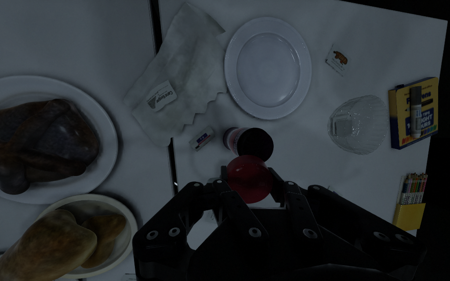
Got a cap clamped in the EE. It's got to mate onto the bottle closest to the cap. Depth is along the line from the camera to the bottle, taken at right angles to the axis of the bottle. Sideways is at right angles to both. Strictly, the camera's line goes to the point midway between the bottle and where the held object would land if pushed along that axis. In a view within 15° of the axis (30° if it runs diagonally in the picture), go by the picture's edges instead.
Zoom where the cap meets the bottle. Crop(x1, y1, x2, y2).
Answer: crop(170, 110, 290, 230)
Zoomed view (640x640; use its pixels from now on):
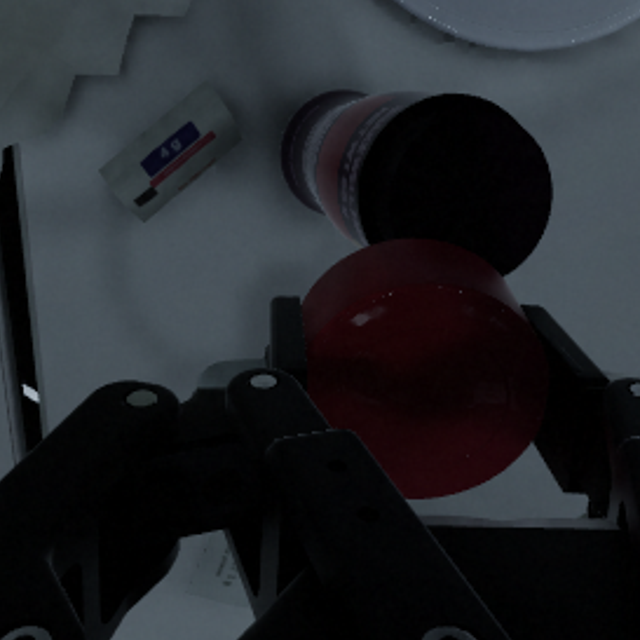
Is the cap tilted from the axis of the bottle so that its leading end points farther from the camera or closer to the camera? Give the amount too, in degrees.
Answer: 5° farther
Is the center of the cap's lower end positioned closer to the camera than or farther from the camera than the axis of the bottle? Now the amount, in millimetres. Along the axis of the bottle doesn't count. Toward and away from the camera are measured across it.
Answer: 3 mm closer
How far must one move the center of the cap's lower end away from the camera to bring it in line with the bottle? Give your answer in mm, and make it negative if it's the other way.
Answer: 3
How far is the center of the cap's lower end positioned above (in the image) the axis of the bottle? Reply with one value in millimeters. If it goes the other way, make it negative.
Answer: -35
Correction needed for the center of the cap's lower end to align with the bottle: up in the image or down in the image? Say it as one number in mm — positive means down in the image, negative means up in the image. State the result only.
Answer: -35
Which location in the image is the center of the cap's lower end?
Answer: (407, 341)
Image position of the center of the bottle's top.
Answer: (473, 200)
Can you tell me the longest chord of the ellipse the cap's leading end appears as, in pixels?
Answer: 229
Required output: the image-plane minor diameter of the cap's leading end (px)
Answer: 196
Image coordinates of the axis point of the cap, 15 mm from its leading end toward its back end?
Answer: (418, 383)
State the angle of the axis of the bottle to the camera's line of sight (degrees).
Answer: 29
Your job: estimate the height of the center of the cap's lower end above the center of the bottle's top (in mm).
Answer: 13
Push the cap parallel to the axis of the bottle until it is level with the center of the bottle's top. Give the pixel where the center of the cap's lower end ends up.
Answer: (385, 321)
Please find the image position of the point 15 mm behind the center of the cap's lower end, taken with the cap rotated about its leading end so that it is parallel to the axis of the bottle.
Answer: (436, 368)
